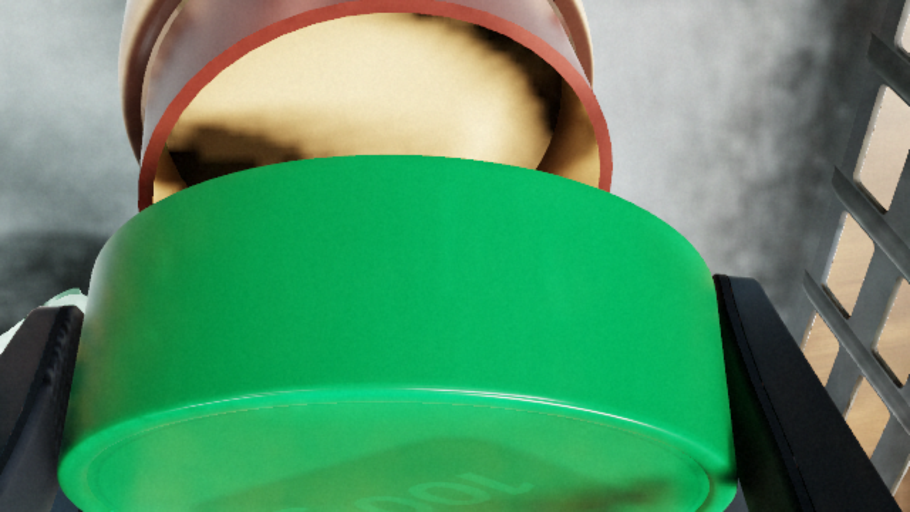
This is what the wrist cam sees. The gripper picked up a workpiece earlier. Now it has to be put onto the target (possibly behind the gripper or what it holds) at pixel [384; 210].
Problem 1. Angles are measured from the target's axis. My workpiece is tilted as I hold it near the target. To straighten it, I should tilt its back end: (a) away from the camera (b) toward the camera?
b
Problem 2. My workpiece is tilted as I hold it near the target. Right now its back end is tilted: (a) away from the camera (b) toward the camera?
a
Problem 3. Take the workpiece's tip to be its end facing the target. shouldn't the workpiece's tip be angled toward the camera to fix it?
no
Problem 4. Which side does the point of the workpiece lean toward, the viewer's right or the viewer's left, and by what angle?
The viewer's right, 10.9°
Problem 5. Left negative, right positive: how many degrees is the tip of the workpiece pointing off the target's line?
10.9°
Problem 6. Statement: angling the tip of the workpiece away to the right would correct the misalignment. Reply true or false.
false
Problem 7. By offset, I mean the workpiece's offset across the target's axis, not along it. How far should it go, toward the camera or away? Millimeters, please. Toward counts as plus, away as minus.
+0.6 mm
